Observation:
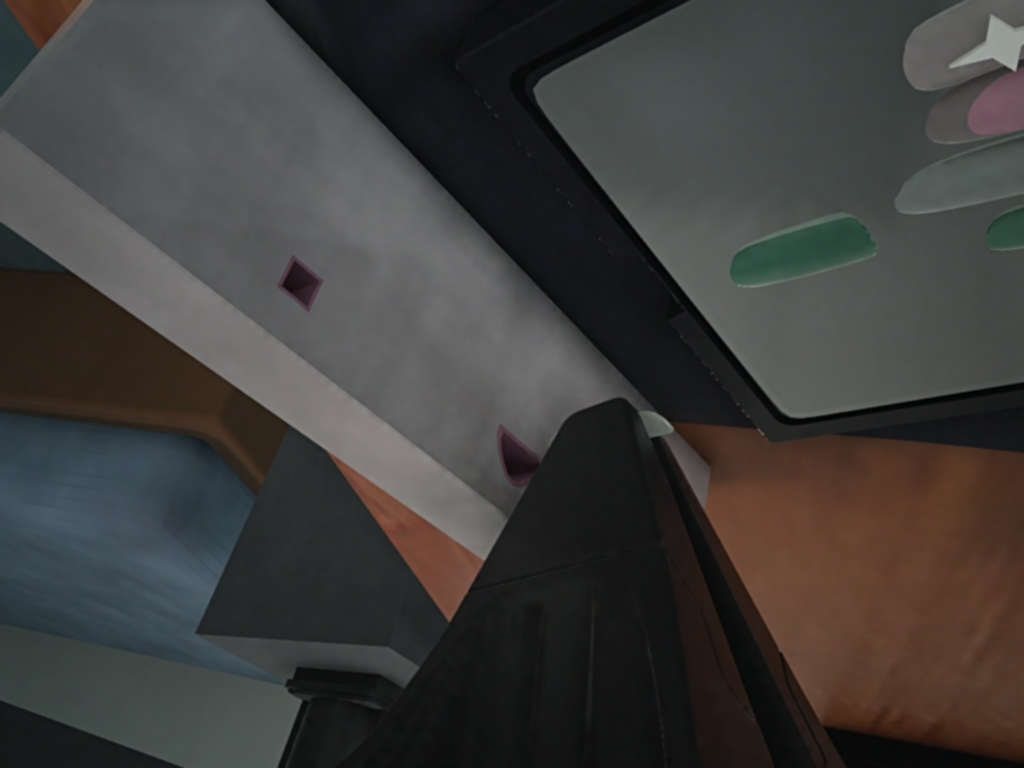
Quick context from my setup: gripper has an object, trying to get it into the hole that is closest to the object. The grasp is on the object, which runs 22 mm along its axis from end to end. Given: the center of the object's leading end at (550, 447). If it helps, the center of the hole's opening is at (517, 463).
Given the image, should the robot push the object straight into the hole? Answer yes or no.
No. Shift the object 1.8 mm toward the bottom of the picture. Then slide it straight in.
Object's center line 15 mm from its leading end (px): (629, 432)
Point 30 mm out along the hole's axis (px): (676, 437)
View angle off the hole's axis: 51°
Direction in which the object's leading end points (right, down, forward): [-0.76, 0.19, 0.62]
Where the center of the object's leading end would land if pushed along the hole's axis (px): (515, 453)
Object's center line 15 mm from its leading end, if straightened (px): (629, 433)
